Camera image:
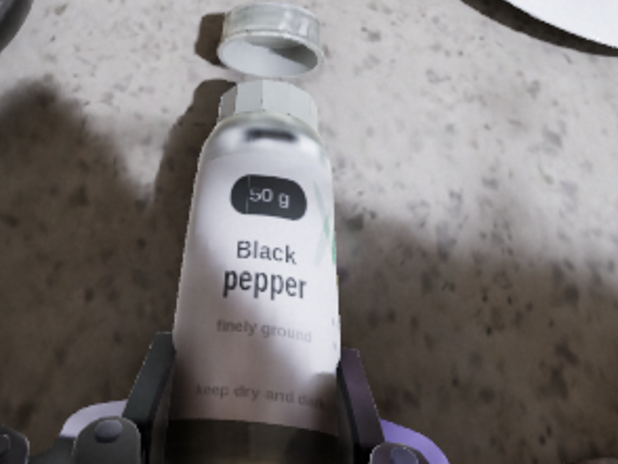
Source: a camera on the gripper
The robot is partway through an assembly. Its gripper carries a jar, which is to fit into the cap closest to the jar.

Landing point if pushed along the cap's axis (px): (270, 57)
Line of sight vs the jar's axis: 57 degrees
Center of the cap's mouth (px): (269, 57)
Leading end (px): (267, 108)

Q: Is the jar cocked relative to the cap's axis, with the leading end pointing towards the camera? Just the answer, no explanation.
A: No
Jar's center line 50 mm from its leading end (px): (260, 255)
